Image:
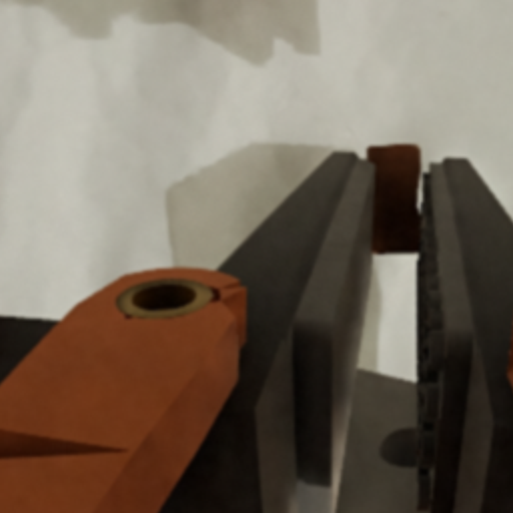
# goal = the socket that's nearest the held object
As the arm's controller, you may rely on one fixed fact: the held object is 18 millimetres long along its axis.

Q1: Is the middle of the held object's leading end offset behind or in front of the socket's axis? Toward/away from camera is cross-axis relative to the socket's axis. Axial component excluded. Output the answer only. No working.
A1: behind
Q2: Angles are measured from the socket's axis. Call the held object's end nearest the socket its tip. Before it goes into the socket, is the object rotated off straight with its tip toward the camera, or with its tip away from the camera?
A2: It's rotated with its tip toward the camera.
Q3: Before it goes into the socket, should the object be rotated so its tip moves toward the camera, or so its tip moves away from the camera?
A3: It should be rotated so its tip moves away from the camera.
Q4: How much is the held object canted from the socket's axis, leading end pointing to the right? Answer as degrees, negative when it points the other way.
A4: 0
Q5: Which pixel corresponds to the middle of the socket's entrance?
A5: (412, 447)
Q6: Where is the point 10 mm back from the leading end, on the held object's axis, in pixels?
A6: (395, 192)
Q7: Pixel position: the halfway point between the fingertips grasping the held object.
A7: (396, 223)
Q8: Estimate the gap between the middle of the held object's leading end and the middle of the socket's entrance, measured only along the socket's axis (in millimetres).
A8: 32
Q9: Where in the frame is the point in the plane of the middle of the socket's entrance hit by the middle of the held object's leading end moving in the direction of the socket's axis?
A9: (401, 415)
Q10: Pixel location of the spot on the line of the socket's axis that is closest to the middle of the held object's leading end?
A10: (409, 278)
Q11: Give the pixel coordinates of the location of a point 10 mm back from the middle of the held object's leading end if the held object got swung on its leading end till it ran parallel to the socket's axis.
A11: (395, 195)
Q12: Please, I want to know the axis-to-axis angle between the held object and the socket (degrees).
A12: 15
